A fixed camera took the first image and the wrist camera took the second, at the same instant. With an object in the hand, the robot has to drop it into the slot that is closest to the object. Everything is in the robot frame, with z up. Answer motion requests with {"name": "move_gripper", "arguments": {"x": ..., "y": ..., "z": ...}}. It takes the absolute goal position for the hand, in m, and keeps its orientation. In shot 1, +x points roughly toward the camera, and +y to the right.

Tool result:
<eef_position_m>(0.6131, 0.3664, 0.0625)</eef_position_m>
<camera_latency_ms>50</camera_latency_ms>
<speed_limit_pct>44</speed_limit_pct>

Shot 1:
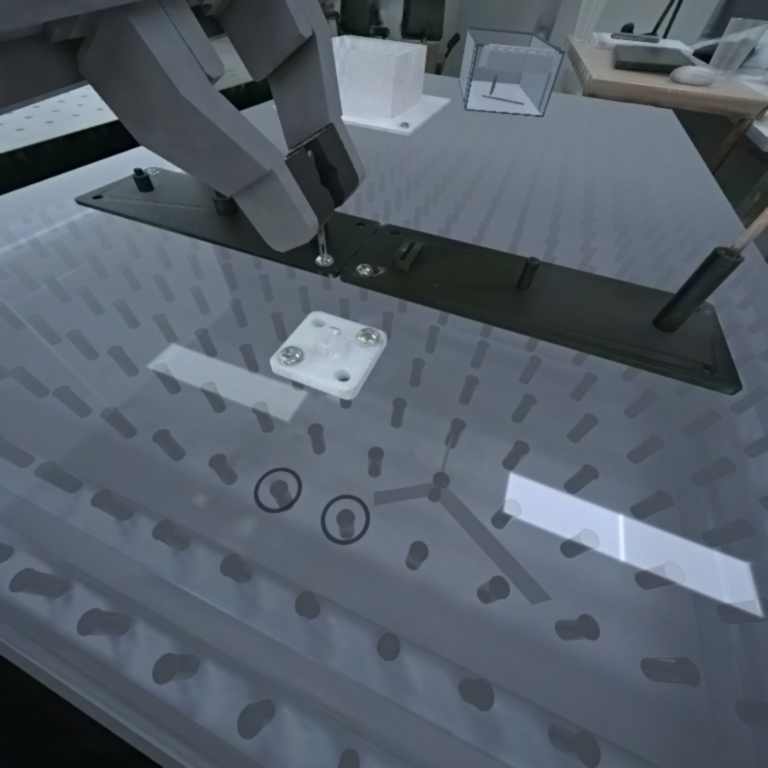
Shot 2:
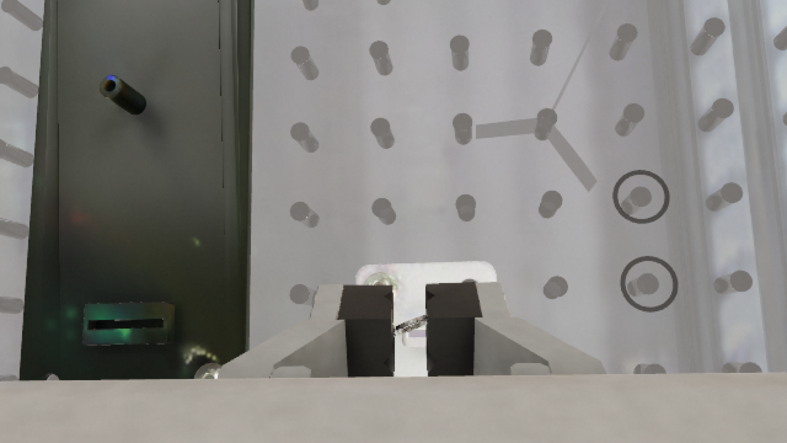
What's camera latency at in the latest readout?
50 ms
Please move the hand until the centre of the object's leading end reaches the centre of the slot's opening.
{"name": "move_gripper", "arguments": {"x": 0.6134, "y": 0.3659, "z": 0.0277}}
